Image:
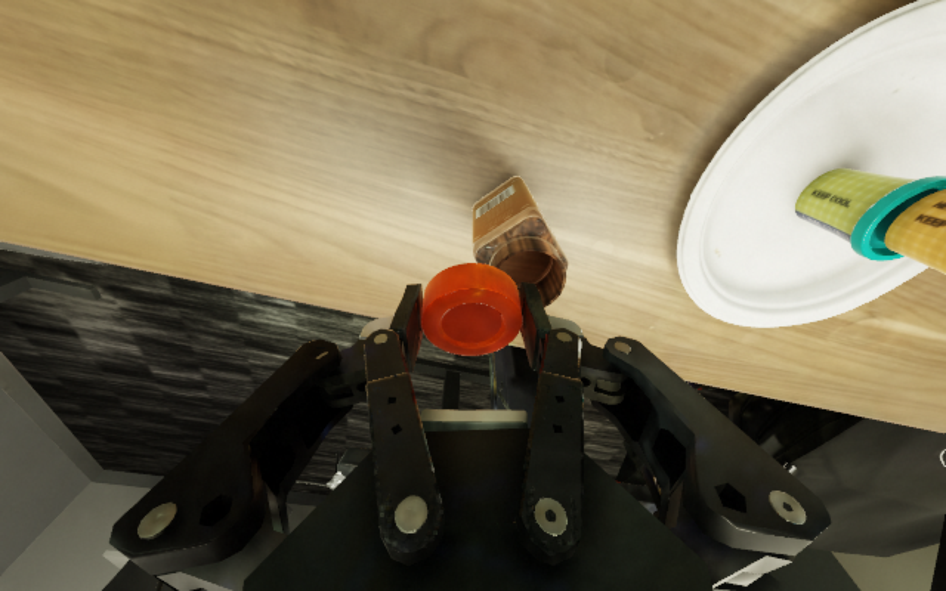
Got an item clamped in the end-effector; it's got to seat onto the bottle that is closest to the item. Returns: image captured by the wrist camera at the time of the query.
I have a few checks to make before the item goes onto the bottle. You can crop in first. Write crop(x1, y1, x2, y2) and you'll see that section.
crop(330, 160, 660, 490)
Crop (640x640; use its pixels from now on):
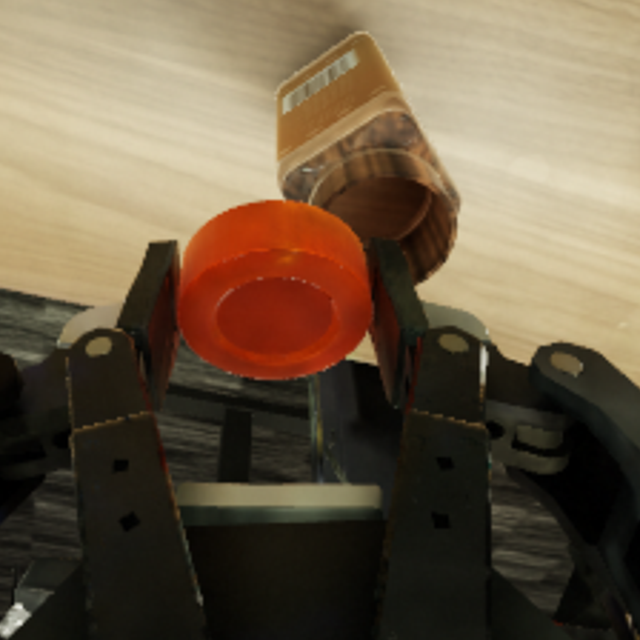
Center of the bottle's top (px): (383, 237)
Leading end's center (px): (273, 272)
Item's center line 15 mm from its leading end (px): (275, 319)
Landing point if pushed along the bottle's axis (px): (274, 249)
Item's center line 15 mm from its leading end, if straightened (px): (273, 312)
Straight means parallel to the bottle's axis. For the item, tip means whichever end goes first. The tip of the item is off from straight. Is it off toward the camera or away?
toward
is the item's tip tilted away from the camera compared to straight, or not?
no
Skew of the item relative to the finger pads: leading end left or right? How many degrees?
Left, 0.5°
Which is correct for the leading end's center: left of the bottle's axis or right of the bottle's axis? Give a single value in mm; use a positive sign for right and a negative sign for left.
-28
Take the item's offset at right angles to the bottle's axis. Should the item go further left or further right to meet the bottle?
right
